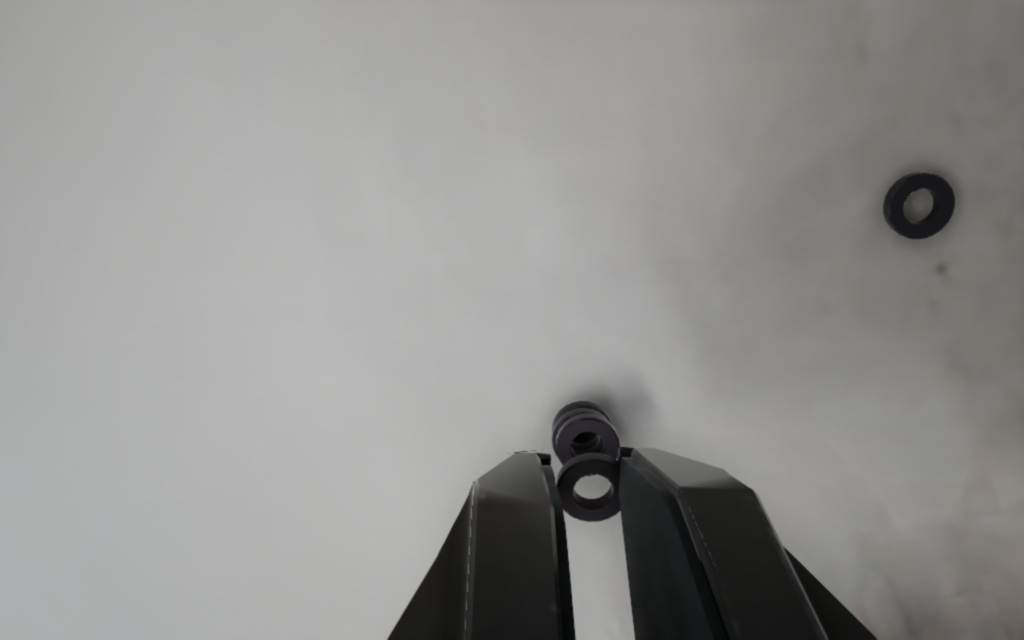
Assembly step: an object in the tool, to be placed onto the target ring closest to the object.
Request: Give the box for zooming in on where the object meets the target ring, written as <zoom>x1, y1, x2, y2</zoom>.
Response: <zoom>490, 340, 710, 560</zoom>
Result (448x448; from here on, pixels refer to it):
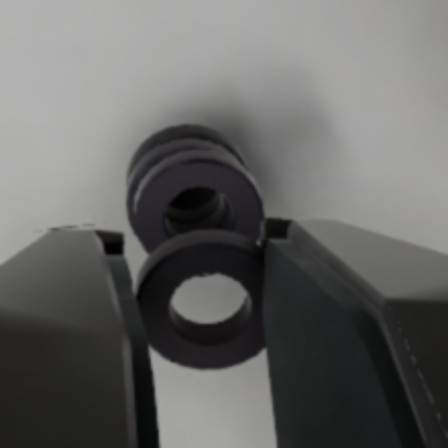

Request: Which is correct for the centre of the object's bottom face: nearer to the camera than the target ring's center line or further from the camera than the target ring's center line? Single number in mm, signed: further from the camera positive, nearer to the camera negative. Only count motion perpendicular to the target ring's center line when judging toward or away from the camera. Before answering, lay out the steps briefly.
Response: Leading end at (207, 290), target ring at (199, 220)
Gap along the axis ≈ 15.5 mm
Pushed straight on, it lands at (190, 190)
Its miss has a component of 31.2 px nearer to the camera
Scale that way ≈ 12.55 px/mm
Offset = 31.2 / 12.55 = 2.5 mm
Answer: -2.5
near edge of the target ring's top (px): (189, 160)
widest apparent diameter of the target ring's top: 130 px
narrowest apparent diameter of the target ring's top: 118 px
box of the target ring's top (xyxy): [135, 160, 264, 278]
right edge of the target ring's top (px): (264, 209)
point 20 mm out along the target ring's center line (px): (224, 360)
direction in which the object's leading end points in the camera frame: [0.01, -0.37, 0.93]
